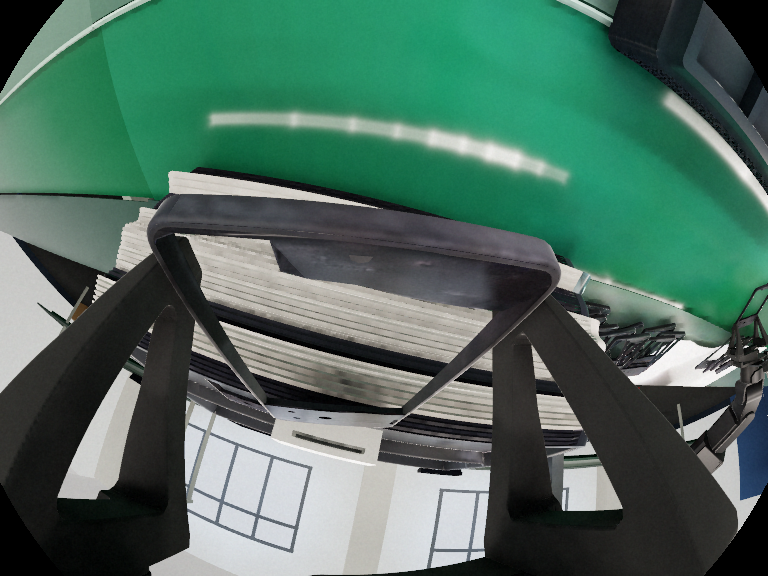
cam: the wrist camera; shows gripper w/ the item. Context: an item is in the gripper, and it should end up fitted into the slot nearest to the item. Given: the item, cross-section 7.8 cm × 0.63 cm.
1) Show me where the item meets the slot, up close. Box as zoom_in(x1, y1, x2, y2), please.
zoom_in(100, 140, 450, 490)
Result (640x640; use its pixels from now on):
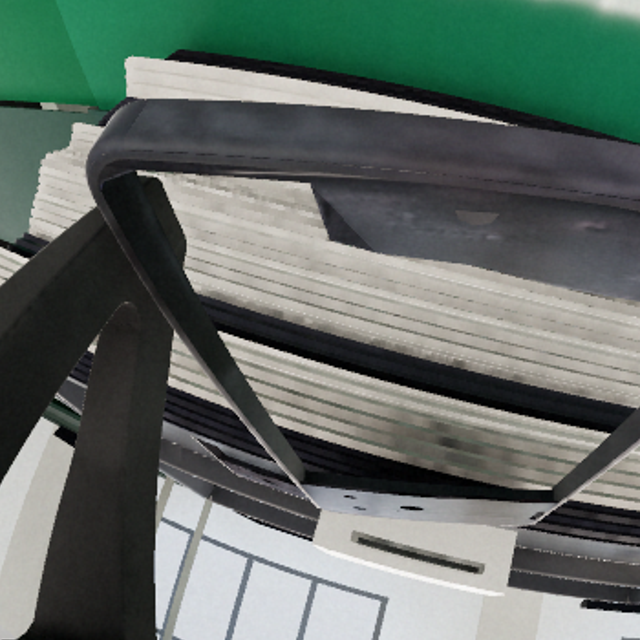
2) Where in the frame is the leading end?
[425, 513]
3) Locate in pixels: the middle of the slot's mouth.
[417, 554]
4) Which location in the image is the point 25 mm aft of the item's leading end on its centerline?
[427, 501]
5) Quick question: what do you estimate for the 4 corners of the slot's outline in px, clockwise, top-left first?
[352, 529], [485, 563], [483, 575], [349, 541]
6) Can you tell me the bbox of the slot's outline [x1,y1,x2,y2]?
[349, 529, 485, 575]
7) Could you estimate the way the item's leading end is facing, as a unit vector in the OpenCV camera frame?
[-0.18, 0.57, 0.80]
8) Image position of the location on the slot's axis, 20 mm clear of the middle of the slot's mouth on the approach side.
[417, 550]
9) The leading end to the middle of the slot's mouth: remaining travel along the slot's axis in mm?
Can't tell exactly when looking along the axis: probably 114 to 147 mm. A side view would settle it.
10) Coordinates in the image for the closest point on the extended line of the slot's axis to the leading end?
[418, 524]
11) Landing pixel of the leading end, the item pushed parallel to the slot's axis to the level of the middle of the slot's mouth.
[422, 547]
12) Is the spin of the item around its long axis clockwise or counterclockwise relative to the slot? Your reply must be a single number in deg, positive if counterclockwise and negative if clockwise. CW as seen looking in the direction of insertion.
11
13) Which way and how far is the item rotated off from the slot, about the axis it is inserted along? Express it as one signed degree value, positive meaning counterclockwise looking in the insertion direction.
+11°
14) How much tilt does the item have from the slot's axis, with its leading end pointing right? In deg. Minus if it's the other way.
0
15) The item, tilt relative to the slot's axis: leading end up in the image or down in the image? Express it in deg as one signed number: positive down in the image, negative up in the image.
0
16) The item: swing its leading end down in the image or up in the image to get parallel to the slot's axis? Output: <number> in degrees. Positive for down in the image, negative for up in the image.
0
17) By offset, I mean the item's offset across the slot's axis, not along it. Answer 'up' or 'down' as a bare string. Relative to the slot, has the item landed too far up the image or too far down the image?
up
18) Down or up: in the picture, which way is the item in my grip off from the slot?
up
